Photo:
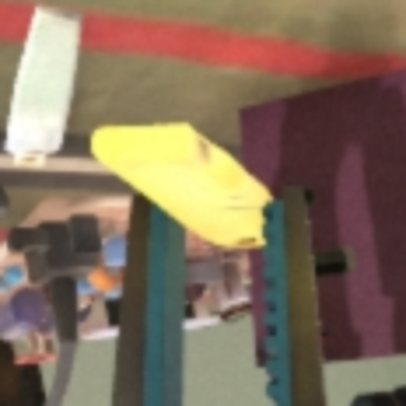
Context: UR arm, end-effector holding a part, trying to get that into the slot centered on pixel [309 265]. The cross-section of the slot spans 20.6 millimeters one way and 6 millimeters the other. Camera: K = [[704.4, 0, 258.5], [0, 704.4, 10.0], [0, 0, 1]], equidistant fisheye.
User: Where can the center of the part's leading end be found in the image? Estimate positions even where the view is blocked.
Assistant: (255, 238)

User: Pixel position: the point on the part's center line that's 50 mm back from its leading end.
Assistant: (211, 199)

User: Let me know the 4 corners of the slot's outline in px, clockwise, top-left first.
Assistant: (273, 259), (345, 248), (347, 271), (274, 280)

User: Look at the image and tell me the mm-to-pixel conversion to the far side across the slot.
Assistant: 3.5

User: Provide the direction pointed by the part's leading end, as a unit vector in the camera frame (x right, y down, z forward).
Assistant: [0.15, 0.44, 0.88]

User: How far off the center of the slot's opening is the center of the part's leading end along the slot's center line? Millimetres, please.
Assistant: 19.9 mm

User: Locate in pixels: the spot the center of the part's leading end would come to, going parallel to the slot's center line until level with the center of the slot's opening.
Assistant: (289, 246)

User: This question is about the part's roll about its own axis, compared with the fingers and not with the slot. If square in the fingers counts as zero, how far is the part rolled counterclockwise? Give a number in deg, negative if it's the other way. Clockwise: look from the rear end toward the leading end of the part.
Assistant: 1

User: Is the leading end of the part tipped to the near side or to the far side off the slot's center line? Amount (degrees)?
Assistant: far side, 17 degrees

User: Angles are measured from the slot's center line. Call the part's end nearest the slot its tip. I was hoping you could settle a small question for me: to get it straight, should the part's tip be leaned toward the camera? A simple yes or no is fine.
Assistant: Yes

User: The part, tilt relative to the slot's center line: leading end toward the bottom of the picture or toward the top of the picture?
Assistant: down

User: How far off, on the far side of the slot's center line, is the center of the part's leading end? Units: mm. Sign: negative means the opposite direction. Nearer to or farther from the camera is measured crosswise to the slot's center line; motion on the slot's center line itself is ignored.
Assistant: 7.0

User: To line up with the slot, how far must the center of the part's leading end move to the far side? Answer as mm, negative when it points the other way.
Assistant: -7.0

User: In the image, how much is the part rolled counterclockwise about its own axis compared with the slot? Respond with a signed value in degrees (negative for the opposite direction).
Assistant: -1

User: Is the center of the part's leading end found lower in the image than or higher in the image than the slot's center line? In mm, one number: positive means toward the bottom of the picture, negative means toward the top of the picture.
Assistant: -3.8
